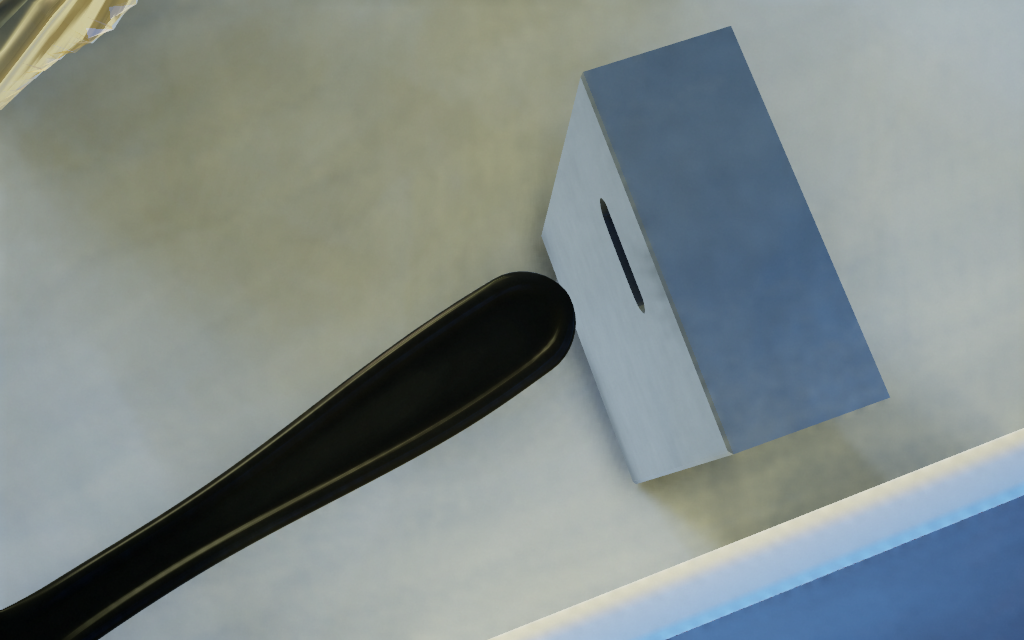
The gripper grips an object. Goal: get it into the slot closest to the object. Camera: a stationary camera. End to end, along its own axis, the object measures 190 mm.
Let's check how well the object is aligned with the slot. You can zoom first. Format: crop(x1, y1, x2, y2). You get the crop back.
crop(120, 0, 720, 600)
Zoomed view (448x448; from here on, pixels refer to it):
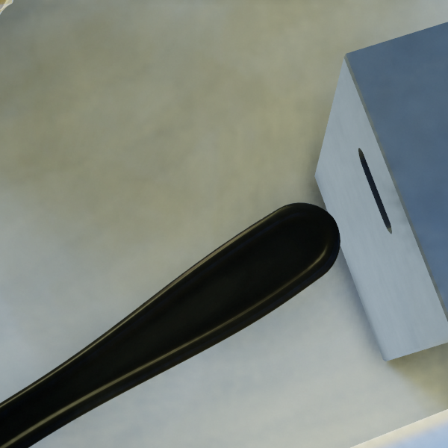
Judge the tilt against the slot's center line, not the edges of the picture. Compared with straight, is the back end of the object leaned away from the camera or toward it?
Away from the camera
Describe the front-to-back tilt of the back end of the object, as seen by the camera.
Leaning away from the camera
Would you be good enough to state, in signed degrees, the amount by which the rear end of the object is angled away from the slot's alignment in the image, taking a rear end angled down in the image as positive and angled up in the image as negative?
+15°
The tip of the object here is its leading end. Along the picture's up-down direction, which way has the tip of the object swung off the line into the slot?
Upward
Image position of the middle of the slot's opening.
(374, 191)
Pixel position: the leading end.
(333, 219)
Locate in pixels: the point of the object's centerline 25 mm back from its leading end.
(245, 277)
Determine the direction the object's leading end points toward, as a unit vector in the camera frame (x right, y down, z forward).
[0.83, -0.55, 0.06]
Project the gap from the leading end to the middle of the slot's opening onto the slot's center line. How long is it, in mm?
11 mm
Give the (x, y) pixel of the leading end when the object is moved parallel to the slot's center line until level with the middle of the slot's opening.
(375, 205)
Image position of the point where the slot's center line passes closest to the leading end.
(331, 205)
